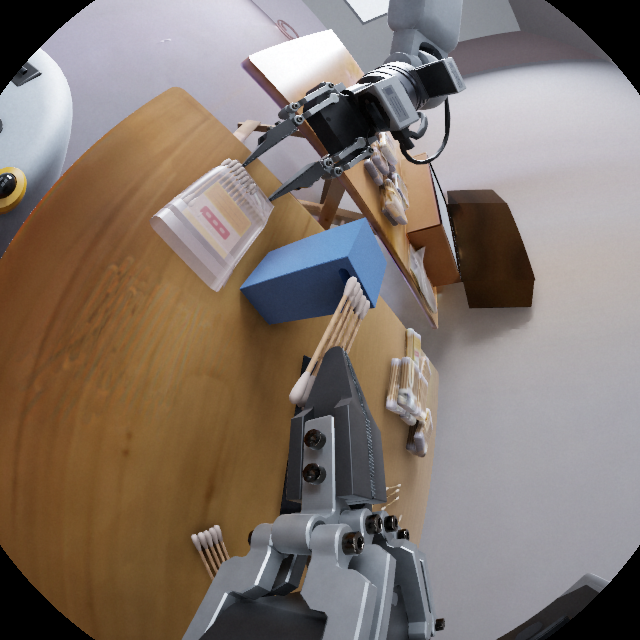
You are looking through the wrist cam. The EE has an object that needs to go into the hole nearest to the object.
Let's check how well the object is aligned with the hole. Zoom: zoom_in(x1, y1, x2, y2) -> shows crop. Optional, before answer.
zoom_in(310, 240, 450, 380)
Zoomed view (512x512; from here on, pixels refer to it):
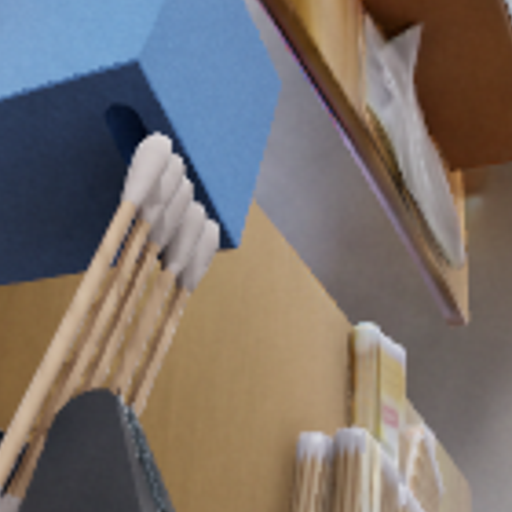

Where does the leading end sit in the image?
(185, 182)

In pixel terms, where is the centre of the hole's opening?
(144, 163)

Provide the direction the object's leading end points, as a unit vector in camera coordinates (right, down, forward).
[0.39, -0.73, 0.57]

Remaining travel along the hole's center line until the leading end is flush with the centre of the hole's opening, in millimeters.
4 mm

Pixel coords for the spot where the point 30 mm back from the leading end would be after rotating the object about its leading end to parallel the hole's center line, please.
(129, 341)

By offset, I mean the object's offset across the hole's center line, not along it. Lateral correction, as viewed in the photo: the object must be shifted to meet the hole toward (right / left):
Left

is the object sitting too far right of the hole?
yes

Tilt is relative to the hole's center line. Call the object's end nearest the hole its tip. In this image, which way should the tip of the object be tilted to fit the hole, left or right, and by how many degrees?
Left, 3 degrees

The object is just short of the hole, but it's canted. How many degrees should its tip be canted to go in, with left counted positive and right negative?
+3°

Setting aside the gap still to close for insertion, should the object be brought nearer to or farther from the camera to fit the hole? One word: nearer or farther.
farther
